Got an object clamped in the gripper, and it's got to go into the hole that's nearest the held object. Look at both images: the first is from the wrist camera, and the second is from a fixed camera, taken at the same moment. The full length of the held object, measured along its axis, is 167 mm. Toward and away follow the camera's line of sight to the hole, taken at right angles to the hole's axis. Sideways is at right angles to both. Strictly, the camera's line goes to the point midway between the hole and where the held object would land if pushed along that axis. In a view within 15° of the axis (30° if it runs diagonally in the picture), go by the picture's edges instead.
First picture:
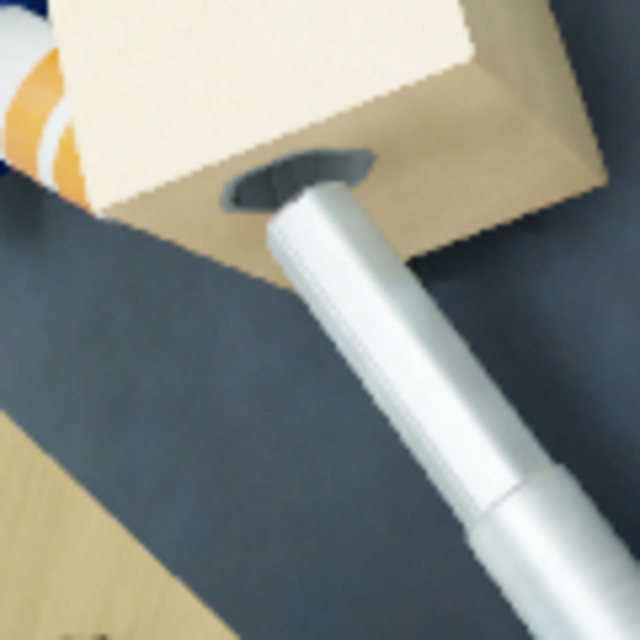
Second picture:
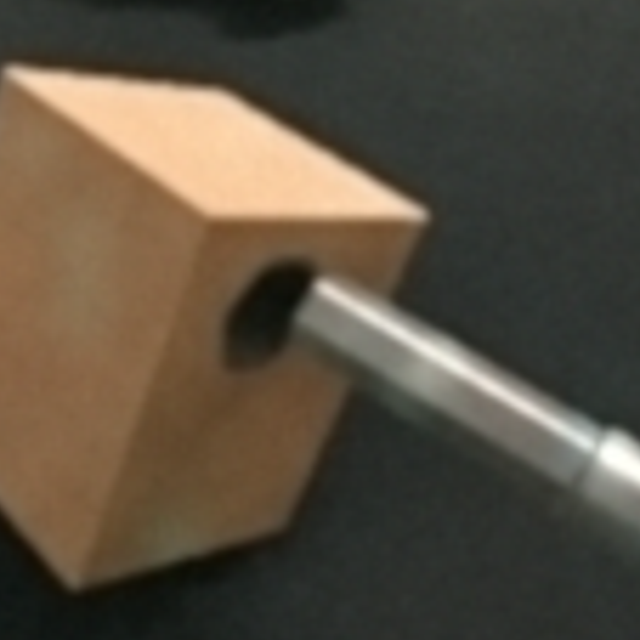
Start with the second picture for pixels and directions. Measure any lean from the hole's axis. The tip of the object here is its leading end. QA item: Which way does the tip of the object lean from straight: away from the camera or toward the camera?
The tip leans 20° toward the camera.
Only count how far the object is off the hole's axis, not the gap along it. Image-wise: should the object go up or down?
Down
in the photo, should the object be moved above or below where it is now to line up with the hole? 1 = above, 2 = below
2
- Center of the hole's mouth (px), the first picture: [297, 181]
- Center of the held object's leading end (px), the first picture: [301, 208]
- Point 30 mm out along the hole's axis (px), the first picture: [367, 448]
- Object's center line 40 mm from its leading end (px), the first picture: [528, 520]
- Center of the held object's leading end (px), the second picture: [307, 307]
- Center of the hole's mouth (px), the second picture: [269, 314]
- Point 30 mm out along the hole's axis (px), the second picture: [446, 446]
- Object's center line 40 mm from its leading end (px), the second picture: [597, 482]
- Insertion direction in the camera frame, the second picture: [-0.61, -0.52, 0.60]
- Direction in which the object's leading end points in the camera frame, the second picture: [-0.80, -0.52, 0.31]
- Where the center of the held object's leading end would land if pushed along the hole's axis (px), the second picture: [283, 290]
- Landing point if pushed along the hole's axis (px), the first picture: [291, 171]
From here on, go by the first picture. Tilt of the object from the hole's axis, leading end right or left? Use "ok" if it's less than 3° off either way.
Left
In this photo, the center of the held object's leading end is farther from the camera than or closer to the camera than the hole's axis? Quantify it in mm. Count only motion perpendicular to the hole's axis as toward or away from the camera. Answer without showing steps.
Closer, 4 mm
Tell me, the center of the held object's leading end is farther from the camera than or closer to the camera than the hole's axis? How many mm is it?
Closer, 4 mm
